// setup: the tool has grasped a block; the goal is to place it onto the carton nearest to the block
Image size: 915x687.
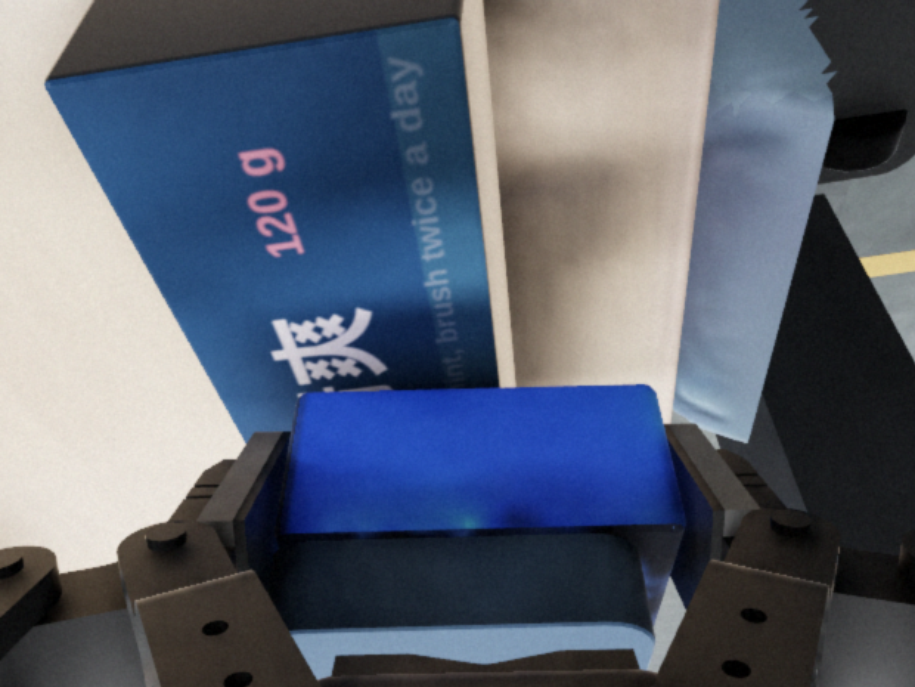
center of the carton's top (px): (371, 418)
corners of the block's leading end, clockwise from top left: (287, 389), (655, 379), (616, 566), (334, 574)
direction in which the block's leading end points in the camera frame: [-0.02, -0.71, 0.70]
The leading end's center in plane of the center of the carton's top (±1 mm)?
no
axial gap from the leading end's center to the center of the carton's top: 10.4 mm
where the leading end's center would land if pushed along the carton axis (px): (469, 446)
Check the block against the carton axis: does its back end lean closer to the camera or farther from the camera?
closer
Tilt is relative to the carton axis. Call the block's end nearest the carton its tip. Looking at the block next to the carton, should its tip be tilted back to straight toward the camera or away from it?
Its tip should be tilted back toward the camera.
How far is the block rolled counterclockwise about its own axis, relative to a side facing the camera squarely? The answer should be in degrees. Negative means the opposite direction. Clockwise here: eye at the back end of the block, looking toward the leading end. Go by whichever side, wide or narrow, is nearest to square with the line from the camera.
0
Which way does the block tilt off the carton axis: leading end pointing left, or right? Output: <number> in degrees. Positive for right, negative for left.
+4
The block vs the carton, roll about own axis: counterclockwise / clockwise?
clockwise
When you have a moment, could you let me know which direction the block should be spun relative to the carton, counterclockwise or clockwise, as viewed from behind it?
Counterclockwise
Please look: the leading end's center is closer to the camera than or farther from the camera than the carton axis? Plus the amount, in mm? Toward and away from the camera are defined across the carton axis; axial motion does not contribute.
12.6 mm farther
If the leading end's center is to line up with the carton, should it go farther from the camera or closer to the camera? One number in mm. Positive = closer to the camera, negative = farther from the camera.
+12.6
